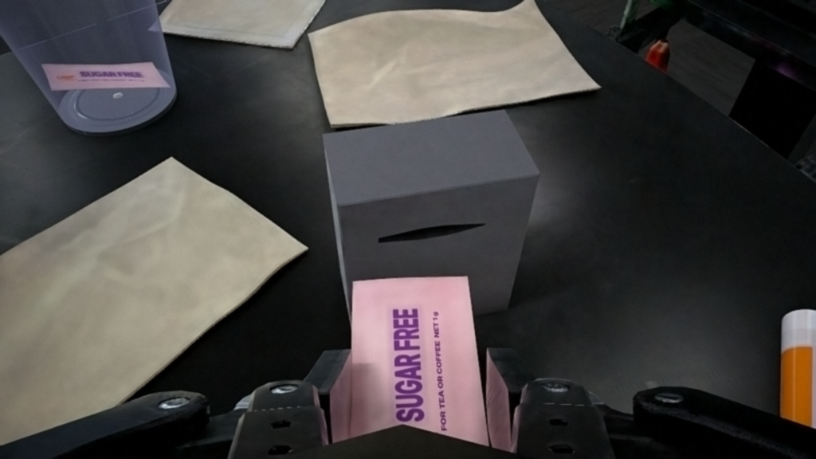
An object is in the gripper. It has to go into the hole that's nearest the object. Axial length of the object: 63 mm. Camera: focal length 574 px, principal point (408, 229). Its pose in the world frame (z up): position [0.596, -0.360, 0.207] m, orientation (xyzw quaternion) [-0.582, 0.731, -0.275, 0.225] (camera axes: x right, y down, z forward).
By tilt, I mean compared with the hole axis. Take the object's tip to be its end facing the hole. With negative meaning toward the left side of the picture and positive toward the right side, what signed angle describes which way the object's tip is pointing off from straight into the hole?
+11°
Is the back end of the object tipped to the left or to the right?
left
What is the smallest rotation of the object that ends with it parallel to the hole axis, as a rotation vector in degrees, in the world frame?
[0, 3, 11]
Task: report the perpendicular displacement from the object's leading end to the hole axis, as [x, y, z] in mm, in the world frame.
[0.0, -13.1, -7.6]
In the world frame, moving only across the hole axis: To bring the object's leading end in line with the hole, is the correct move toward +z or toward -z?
-z
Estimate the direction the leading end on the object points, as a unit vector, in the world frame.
[0.98, -0.18, 0.05]
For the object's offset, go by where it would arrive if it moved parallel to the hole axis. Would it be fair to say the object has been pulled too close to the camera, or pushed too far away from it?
pulled
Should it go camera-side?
No.
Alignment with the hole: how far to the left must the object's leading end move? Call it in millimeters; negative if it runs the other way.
-11.3
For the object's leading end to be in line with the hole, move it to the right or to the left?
right
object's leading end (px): (410, 277)
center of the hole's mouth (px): (432, 232)
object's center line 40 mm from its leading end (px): (416, 405)
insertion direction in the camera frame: [-0.22, -0.73, 0.65]
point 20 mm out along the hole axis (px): (448, 277)
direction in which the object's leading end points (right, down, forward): [-0.04, -0.78, 0.63]
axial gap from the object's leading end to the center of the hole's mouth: 22.8 mm
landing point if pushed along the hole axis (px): (395, 224)
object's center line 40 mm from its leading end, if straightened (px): (444, 398)
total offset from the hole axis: 15.1 mm
